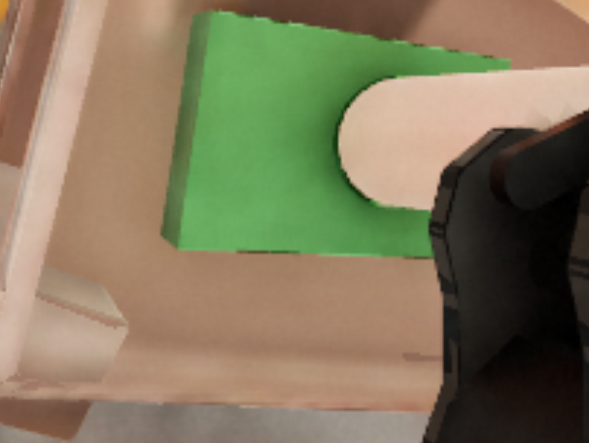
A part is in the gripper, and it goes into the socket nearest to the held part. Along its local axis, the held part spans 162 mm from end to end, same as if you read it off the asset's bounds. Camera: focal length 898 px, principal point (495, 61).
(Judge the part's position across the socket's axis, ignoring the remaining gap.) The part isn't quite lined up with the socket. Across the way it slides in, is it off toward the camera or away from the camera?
toward
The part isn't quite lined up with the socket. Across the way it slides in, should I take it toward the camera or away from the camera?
away
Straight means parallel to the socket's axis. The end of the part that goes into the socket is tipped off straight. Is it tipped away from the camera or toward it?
toward
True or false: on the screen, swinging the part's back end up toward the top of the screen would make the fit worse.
True
